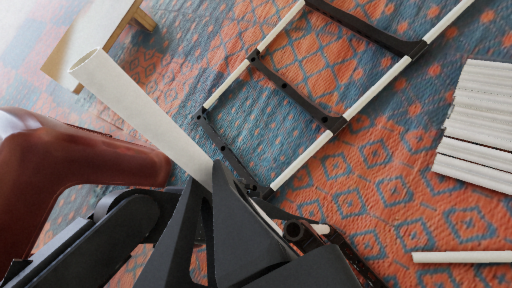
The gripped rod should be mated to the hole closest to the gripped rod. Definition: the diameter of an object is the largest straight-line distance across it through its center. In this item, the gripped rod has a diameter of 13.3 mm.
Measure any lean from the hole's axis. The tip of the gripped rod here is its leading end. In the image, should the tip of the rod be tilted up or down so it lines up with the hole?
up
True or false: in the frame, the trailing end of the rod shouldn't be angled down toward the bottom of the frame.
False
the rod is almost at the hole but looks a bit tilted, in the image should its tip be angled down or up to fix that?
its tip should be angled up.
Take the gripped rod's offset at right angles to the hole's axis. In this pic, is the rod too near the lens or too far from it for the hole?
Too far
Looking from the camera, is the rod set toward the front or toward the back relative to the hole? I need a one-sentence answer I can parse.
It is set toward the back.
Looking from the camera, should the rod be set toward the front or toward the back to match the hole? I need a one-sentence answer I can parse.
It should be set toward the front.
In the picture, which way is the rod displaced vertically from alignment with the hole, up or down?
Down
